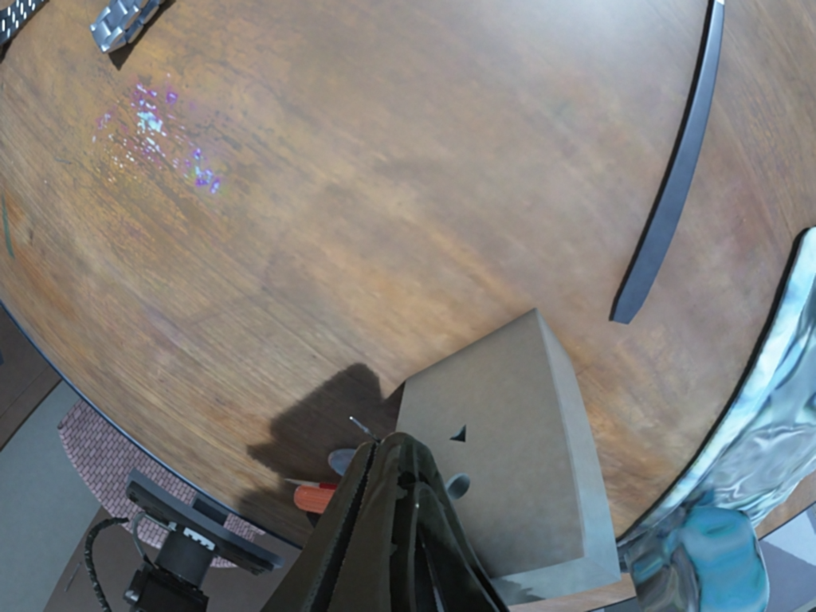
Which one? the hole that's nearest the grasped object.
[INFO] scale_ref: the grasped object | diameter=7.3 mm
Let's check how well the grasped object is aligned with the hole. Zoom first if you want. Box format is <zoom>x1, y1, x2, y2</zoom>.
<zoom>300, 360, 520, 580</zoom>
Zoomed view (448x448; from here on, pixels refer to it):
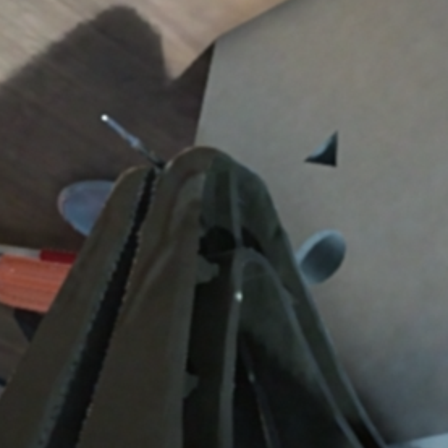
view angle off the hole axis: 46°
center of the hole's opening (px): (319, 257)
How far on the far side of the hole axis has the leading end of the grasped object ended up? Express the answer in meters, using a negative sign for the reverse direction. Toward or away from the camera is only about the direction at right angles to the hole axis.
-0.004
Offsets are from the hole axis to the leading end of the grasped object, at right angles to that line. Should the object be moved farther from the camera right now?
Yes
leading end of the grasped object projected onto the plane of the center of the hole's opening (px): (323, 286)
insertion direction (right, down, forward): [0.64, 0.70, 0.33]
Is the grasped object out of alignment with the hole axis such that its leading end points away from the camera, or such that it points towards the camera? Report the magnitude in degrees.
6° away
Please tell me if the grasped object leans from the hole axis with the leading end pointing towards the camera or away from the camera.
away
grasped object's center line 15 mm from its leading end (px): (151, 156)
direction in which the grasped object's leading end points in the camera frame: [0.58, 0.70, 0.41]
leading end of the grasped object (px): (226, 216)
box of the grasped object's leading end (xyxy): [203, 191, 250, 241]
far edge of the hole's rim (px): (302, 245)
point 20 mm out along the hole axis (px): (234, 192)
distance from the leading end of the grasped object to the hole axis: 0.005 m
